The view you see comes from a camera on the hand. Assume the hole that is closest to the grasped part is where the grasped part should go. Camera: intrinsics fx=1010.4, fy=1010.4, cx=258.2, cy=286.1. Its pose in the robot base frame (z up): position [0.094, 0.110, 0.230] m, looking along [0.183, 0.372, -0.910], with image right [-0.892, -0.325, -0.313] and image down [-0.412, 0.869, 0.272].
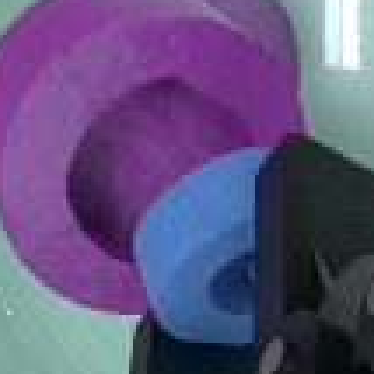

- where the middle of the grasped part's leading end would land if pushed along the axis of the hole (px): [190, 173]
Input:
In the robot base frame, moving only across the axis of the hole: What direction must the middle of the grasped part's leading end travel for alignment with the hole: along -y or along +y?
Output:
+y
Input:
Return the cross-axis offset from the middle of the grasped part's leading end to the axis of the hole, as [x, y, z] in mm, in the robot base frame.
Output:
[3.6, 1.6, 3.3]
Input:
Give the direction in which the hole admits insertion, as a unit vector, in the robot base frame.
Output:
[0.67, 0.00, -0.74]
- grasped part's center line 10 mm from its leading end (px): [251, 272]
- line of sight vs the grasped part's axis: 54°
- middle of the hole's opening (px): [160, 176]
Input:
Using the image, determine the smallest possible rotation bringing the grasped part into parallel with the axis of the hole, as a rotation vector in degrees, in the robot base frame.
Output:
[16, 7, 15]
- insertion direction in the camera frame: [-0.37, -0.48, 0.80]
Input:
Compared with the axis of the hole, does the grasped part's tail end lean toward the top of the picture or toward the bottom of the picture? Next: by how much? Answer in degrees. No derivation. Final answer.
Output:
down, 23°
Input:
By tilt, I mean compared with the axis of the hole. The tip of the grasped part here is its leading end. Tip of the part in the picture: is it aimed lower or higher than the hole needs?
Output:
higher
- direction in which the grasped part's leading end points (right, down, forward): [-0.32, -0.78, 0.54]
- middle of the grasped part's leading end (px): [230, 222]
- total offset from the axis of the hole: 5.2 mm
